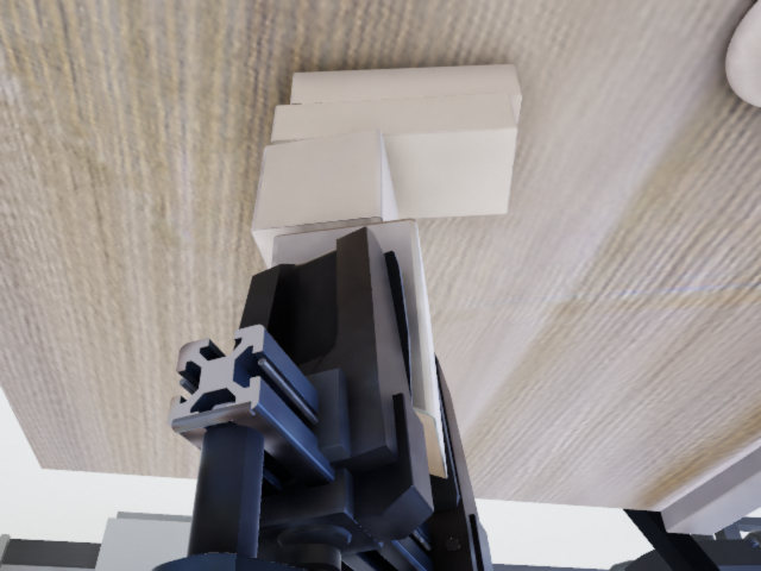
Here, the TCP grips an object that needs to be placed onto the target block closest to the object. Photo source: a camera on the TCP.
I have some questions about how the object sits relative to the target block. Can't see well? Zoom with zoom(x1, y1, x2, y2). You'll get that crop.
zoom(130, 0, 510, 380)
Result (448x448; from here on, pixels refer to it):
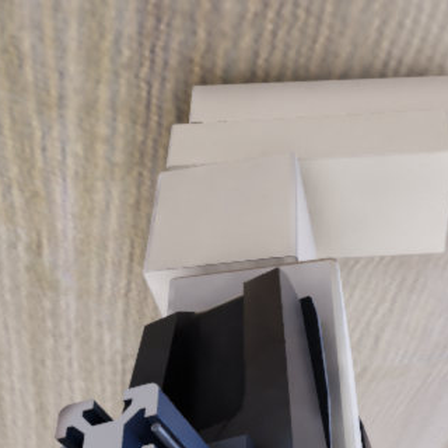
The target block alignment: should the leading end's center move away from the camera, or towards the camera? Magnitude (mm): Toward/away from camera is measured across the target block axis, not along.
4 mm away
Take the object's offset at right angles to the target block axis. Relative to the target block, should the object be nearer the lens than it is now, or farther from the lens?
Farther
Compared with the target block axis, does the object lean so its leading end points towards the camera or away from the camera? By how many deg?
1° away
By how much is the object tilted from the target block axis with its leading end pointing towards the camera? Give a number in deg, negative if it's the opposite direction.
-1
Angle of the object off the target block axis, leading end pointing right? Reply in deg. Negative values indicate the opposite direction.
-1
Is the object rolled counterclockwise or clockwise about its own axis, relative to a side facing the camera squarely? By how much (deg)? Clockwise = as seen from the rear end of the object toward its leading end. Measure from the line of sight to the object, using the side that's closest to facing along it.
10° counterclockwise
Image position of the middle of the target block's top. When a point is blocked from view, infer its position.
(236, 316)
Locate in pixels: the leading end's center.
(265, 322)
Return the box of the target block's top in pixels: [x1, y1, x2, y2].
[140, 252, 320, 370]
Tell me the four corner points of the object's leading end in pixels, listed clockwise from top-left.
(164, 275), (337, 253), (352, 362), (205, 379)
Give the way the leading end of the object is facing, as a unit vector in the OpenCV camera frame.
[-0.03, -0.76, 0.64]
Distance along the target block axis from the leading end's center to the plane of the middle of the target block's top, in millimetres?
5 mm
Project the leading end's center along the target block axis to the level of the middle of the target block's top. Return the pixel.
(265, 302)
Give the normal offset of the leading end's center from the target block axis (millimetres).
7
